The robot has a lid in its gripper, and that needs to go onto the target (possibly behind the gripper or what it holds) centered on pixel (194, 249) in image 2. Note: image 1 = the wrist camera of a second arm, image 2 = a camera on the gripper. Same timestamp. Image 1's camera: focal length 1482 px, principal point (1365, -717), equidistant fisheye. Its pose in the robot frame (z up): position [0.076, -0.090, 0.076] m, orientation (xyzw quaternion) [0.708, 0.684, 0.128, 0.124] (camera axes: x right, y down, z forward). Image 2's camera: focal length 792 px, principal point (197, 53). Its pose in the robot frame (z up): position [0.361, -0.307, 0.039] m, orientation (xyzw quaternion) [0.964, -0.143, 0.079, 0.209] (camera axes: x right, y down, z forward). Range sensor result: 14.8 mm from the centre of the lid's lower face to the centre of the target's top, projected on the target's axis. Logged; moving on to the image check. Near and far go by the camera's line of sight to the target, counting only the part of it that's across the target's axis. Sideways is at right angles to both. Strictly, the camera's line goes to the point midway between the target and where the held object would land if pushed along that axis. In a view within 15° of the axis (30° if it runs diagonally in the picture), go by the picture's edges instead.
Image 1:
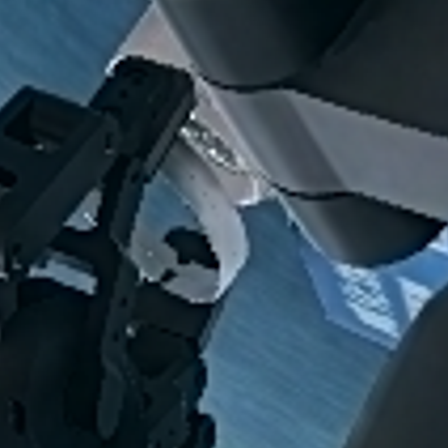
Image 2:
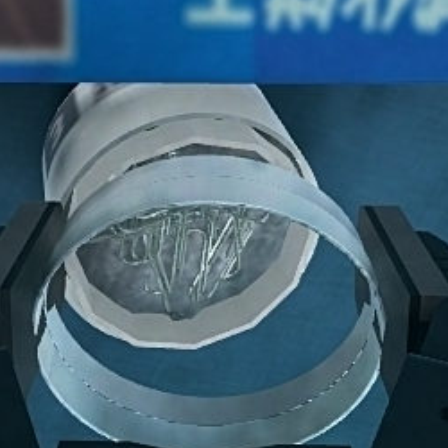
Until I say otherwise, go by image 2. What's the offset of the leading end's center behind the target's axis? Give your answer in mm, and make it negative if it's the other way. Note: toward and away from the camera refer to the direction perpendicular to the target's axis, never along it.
-3
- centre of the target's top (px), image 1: (182, 143)
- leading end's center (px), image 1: (164, 185)
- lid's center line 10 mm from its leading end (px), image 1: (143, 205)
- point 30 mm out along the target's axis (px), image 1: (131, 223)
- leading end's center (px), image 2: (208, 287)
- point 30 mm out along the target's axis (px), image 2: (233, 359)
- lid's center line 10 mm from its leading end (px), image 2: (208, 329)
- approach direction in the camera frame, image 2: [-0.21, -0.38, 0.90]
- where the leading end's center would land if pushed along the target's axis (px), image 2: (191, 238)
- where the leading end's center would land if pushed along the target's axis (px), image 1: (189, 145)
